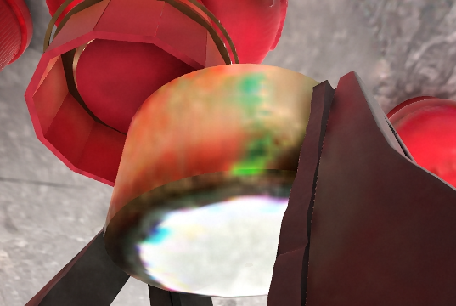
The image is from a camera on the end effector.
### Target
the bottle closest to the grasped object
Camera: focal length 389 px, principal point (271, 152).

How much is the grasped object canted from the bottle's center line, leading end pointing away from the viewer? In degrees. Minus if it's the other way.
-10

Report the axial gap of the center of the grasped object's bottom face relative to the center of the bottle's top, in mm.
6.5 mm

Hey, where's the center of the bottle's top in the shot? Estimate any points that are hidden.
(132, 123)

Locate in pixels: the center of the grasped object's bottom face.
(243, 150)

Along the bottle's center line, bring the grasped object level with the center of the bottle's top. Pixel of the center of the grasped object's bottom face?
(242, 131)

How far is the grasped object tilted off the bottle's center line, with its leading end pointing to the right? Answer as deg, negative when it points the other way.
-1

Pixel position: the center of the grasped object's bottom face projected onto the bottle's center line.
(126, 143)

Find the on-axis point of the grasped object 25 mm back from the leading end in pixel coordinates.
(250, 266)

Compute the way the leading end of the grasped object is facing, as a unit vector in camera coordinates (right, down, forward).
[-0.09, -0.77, 0.63]
